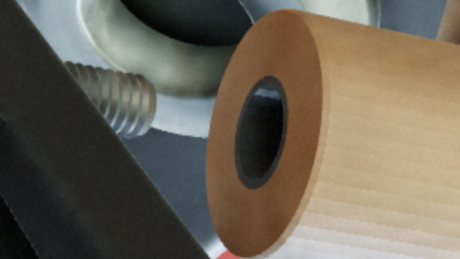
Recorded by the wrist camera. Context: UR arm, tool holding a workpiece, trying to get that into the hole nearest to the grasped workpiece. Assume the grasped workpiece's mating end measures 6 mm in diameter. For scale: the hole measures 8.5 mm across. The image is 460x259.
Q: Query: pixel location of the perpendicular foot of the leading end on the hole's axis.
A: [176, 116]
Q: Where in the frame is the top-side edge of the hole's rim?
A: [269, 84]
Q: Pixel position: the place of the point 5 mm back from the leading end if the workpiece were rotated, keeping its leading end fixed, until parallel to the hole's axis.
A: [94, 99]
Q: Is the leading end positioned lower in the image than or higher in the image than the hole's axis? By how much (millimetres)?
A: 0 mm
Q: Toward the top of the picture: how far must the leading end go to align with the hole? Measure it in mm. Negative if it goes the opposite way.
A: 0
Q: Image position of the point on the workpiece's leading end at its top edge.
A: [150, 76]
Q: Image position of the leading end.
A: [144, 108]
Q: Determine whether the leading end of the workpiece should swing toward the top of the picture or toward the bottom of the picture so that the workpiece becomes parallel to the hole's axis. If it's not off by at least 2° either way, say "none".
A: none
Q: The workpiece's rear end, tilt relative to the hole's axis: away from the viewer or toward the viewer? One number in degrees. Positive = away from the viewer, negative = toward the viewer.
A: -5
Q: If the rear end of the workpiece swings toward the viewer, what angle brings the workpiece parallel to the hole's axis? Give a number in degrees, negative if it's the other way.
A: -5
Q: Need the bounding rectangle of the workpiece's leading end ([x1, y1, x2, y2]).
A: [128, 76, 160, 140]
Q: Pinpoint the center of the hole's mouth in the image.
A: [260, 132]
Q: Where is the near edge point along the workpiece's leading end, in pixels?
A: [159, 111]
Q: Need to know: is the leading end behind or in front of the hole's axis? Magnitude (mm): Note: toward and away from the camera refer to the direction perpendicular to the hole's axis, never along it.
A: 8 mm behind
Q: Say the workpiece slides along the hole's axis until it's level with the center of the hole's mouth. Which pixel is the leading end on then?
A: [225, 123]
